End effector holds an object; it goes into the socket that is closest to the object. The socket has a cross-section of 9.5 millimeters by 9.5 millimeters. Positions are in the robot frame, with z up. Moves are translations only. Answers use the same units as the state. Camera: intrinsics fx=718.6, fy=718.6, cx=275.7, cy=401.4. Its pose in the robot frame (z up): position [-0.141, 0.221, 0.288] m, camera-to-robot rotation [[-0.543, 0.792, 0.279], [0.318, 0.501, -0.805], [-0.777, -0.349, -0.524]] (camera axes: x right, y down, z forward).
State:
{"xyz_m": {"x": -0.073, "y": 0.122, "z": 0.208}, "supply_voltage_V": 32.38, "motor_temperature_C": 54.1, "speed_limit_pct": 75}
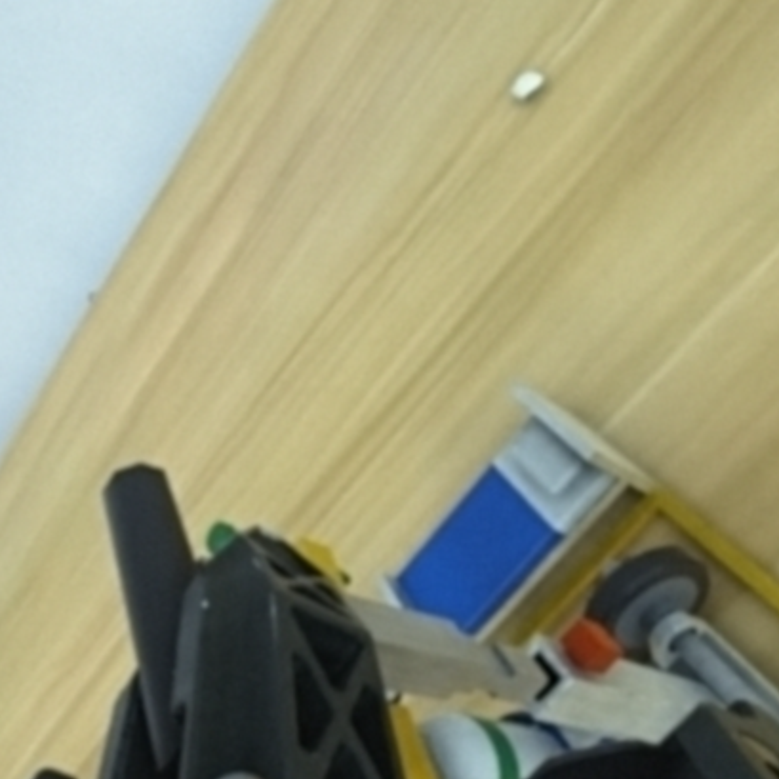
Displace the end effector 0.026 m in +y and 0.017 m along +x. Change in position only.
{"x": 0.017, "y": 0.026, "z": 0.000}
